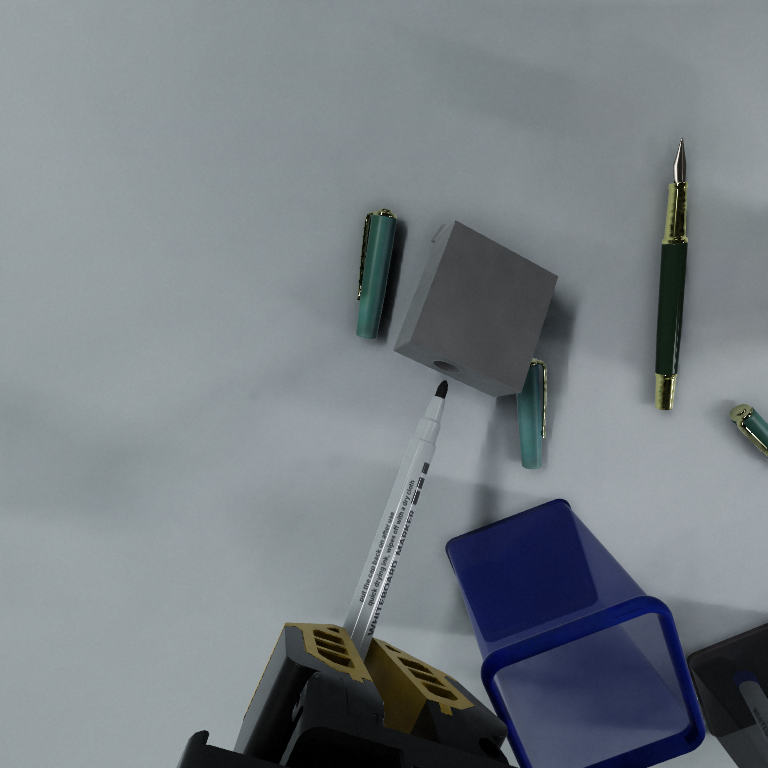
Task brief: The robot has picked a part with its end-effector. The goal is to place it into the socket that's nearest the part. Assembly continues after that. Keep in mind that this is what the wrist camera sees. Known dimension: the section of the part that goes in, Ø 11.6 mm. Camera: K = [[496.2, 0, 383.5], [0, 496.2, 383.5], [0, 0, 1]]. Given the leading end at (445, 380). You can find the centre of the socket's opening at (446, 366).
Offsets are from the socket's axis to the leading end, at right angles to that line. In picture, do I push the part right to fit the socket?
No

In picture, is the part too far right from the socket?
Yes
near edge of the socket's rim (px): (447, 363)
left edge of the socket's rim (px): (433, 362)
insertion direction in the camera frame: [0.35, -0.91, 0.21]
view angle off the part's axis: 74°
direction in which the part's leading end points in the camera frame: [0.35, -0.91, 0.23]
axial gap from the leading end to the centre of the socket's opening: 6.1 mm
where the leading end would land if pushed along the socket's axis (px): (450, 368)
